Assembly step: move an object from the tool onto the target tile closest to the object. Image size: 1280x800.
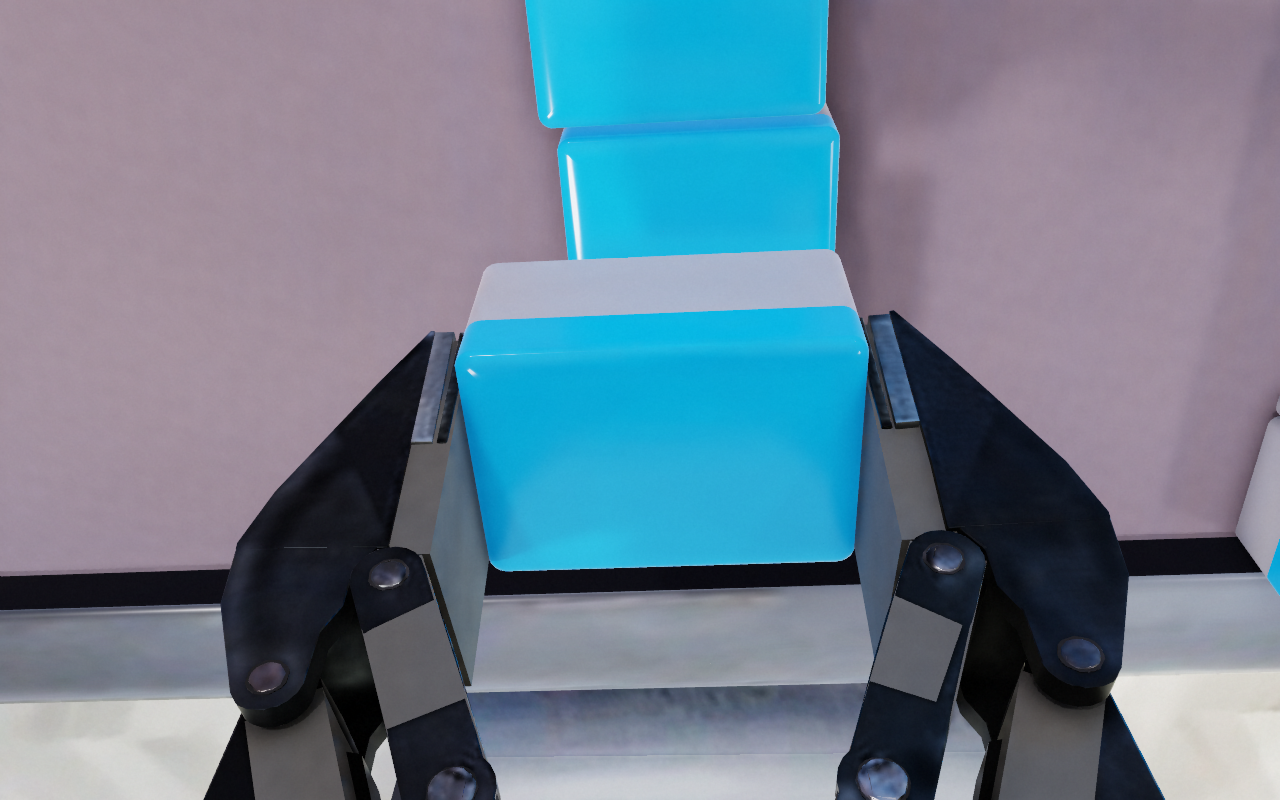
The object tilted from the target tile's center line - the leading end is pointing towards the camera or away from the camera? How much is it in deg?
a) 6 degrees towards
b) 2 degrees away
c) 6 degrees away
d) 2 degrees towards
d
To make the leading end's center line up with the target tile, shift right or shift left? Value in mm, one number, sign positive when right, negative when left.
6.1
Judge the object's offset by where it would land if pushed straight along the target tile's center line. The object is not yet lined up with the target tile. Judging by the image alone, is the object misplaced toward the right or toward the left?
Toward the left
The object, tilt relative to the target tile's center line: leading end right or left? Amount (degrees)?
1 degree left
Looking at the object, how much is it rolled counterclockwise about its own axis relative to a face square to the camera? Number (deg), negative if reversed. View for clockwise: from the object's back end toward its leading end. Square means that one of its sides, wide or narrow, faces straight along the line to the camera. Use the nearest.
2
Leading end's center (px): (665, 361)
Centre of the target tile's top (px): (699, 229)
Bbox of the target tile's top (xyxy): [554, 128, 841, 321]
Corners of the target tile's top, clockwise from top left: (554, 141), (841, 128), (833, 311), (572, 321)
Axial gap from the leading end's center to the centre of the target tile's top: 46.2 mm
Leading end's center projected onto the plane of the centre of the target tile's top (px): (667, 241)
